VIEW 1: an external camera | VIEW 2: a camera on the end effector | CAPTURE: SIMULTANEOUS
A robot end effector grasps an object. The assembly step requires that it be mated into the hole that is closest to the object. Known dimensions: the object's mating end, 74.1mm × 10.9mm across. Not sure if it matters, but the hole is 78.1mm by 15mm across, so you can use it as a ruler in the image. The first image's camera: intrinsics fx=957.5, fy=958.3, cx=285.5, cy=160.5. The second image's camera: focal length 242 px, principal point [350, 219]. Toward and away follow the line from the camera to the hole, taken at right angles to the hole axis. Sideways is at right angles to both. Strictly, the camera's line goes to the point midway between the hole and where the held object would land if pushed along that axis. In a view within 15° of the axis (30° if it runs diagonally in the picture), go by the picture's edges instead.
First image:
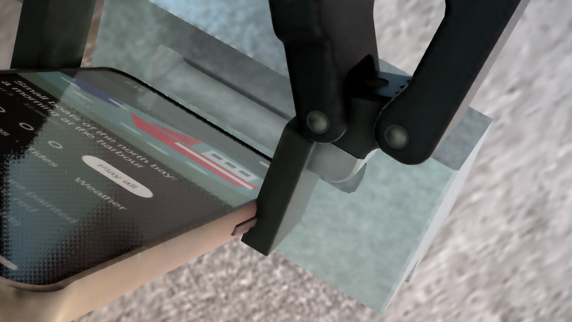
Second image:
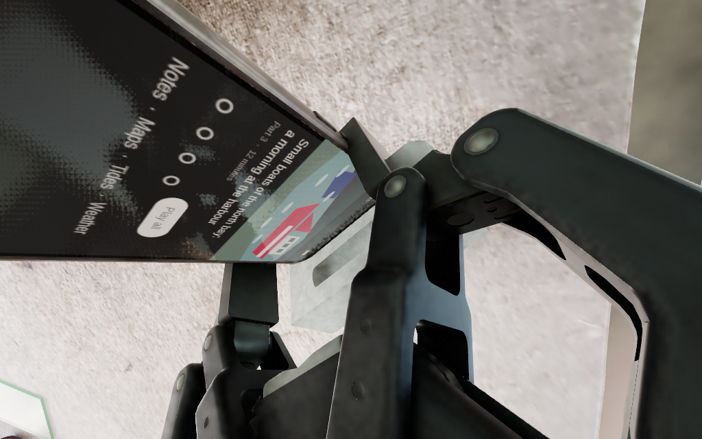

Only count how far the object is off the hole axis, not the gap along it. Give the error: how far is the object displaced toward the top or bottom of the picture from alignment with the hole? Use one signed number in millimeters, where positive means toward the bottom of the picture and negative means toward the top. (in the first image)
-5.9 mm
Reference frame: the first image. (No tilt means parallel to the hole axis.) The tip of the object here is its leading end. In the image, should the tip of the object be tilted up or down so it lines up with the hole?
up
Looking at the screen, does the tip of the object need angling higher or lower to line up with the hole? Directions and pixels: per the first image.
Higher
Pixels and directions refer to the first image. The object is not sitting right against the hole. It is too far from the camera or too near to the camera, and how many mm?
Too far from the camera, by 5.4 mm.
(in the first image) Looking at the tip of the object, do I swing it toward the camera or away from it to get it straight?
Toward
